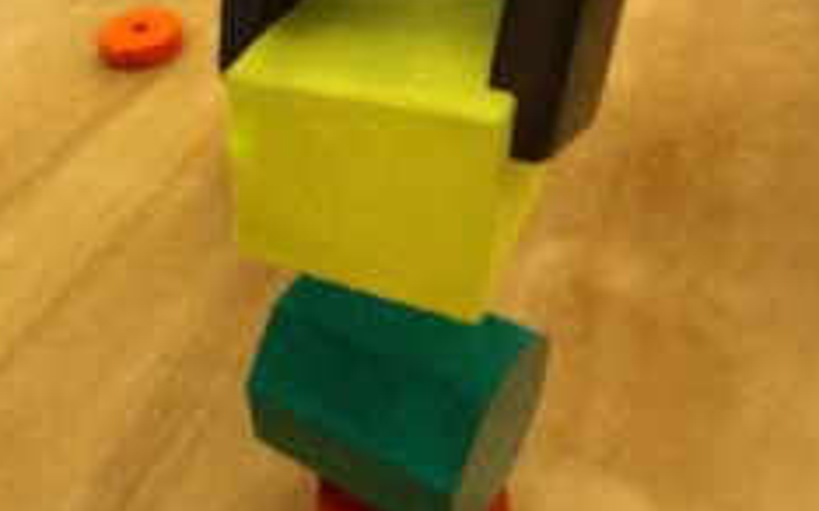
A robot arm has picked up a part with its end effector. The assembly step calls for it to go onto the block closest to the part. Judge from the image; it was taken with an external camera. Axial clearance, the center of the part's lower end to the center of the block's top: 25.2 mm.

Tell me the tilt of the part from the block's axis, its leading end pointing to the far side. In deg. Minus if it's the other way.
0
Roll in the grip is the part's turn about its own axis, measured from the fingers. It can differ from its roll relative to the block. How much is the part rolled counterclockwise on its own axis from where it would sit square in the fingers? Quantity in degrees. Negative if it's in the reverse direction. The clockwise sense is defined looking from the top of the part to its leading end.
6
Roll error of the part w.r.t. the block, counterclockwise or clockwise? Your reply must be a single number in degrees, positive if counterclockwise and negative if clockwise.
8
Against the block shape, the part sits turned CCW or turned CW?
CCW
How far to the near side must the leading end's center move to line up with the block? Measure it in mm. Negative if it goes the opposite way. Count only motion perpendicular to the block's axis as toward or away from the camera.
-5
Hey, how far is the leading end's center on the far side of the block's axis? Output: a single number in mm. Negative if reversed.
-5
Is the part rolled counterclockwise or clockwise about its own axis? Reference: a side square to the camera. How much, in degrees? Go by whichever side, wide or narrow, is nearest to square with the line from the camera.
22° clockwise
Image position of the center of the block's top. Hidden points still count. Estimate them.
(395, 315)
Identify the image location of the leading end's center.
(389, 219)
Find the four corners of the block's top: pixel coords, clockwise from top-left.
(323, 244), (534, 328), (485, 403), (270, 302)
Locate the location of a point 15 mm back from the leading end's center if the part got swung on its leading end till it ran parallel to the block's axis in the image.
(388, 135)
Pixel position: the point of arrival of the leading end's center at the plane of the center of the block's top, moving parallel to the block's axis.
(391, 336)
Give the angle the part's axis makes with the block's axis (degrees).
0
